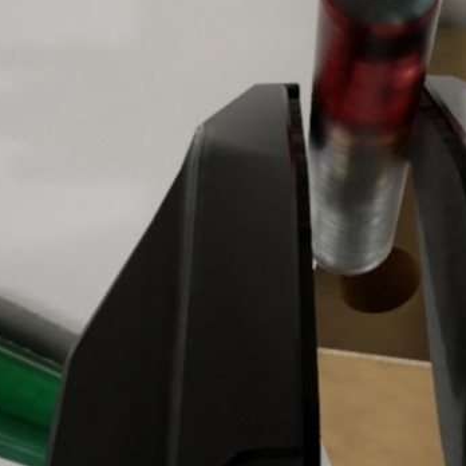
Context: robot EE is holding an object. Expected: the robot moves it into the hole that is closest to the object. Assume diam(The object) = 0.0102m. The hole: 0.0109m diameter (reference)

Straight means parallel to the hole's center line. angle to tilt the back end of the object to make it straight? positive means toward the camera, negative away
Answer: -17.2°

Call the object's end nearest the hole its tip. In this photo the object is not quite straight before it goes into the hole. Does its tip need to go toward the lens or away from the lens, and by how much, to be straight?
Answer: Toward the lens, 17.2°

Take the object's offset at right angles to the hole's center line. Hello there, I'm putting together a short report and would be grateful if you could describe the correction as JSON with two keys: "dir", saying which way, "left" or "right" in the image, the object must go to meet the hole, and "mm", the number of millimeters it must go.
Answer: {"dir": "right", "mm": 2}

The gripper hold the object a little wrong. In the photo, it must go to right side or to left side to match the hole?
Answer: Right side

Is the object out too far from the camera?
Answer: No

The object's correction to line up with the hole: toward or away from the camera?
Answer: Away
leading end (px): [346, 236]
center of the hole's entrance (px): [378, 278]
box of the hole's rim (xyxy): [337, 246, 420, 313]
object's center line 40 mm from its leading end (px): [377, 6]
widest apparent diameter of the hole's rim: 84 px
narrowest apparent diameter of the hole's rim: 65 px
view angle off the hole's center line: 41.3°
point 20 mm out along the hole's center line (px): [346, 167]
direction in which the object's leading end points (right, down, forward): [-0.01, 0.66, 0.75]
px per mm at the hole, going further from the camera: 6.1

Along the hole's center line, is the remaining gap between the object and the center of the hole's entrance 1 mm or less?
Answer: no
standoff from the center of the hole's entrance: 18 mm
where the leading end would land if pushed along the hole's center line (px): [377, 335]
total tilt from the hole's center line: 20.9°
